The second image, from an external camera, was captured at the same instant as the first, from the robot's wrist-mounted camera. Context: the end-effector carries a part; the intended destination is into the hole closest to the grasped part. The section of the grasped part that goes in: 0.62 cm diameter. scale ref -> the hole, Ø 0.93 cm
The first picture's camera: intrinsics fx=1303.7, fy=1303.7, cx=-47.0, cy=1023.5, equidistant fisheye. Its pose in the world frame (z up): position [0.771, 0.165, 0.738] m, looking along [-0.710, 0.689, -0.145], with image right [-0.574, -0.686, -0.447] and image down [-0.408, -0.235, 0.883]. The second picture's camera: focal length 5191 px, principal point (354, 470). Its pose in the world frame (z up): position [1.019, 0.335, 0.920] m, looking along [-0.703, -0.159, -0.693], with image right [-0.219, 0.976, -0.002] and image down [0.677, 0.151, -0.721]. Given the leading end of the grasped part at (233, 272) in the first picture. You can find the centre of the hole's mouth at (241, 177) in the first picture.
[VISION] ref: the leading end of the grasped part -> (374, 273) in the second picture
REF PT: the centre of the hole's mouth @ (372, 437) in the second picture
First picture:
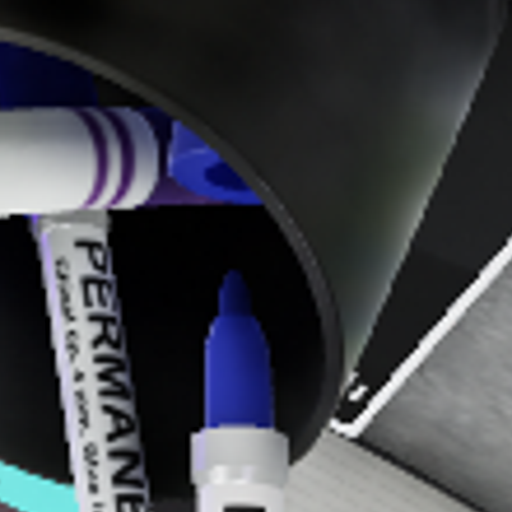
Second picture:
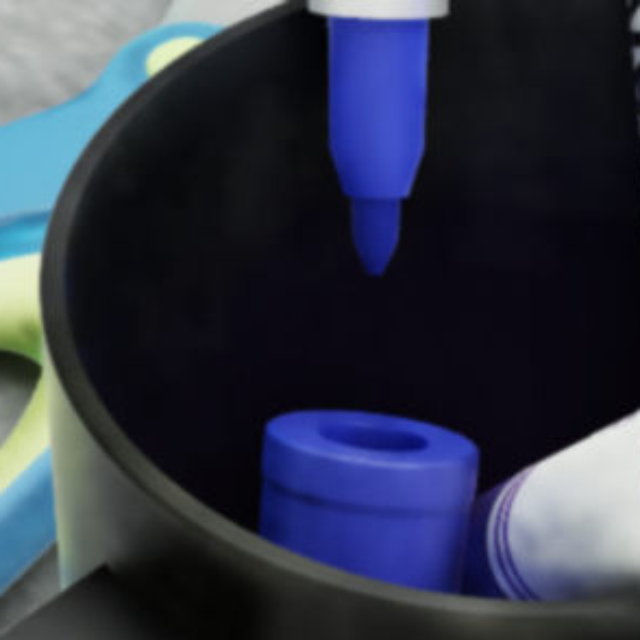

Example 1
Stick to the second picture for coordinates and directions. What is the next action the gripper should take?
Tilt the part's tail end 5 deg right and 3 deg toward the camera, pivoting on its leading end. Shift the part 1 mm right and 2 mm away from the camera. Then push it straight in.
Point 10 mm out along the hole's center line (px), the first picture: (237, 243)
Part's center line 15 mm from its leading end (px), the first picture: (237, 379)
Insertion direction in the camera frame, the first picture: [0.09, -0.97, -0.24]
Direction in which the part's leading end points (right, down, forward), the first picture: [0.00, -0.98, -0.19]
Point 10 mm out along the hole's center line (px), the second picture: (385, 327)
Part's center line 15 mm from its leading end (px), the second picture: (378, 103)
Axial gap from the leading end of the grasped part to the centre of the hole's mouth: 15 mm
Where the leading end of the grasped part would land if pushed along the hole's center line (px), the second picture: (355, 440)
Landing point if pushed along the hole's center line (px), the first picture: (239, 170)
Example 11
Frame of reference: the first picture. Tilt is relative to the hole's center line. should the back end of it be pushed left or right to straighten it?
left
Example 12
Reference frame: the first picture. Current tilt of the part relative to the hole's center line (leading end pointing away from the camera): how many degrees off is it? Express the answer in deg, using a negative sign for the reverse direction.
2
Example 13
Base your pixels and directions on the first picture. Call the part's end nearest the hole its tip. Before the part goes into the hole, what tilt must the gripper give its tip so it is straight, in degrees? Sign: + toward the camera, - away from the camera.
+2°
